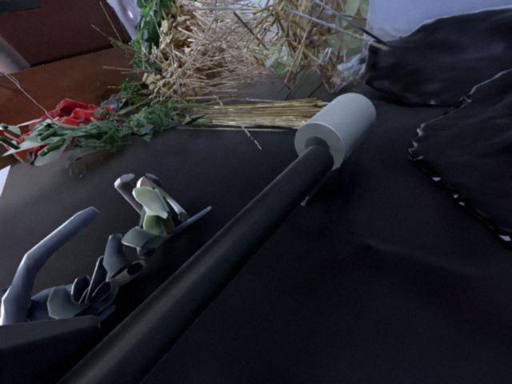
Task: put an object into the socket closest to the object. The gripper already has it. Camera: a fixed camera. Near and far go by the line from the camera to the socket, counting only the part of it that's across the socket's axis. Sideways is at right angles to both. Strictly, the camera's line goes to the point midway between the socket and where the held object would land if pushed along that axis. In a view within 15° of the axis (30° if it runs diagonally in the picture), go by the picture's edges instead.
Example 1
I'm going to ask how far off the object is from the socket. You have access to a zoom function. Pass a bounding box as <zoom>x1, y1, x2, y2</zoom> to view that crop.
<zoom>200, 80, 390, 270</zoom>
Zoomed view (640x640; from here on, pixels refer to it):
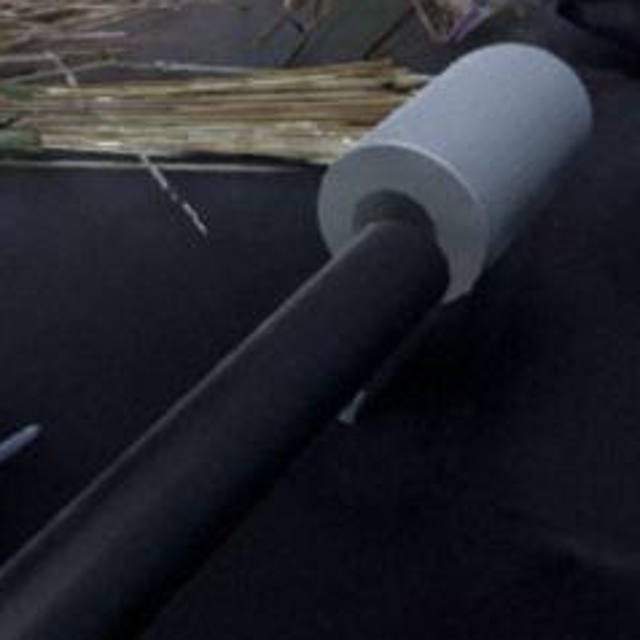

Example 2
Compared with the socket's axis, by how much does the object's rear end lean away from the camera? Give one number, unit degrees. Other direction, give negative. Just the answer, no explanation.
-0.4

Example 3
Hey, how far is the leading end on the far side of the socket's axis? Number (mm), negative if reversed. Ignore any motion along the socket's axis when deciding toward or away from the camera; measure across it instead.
-8.1

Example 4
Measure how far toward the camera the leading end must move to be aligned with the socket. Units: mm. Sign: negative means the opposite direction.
-8.1

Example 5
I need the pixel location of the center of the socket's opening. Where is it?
(392, 232)

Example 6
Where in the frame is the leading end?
(399, 266)

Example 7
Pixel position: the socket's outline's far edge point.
(369, 257)

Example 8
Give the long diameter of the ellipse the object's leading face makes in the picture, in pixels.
106

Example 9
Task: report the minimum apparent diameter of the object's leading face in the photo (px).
78

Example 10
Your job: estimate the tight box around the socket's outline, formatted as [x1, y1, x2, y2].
[352, 189, 438, 272]

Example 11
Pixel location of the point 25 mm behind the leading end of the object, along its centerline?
(265, 403)

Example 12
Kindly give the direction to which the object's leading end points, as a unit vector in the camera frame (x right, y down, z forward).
[0.69, -0.62, 0.37]

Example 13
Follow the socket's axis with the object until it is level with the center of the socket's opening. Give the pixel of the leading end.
(449, 216)
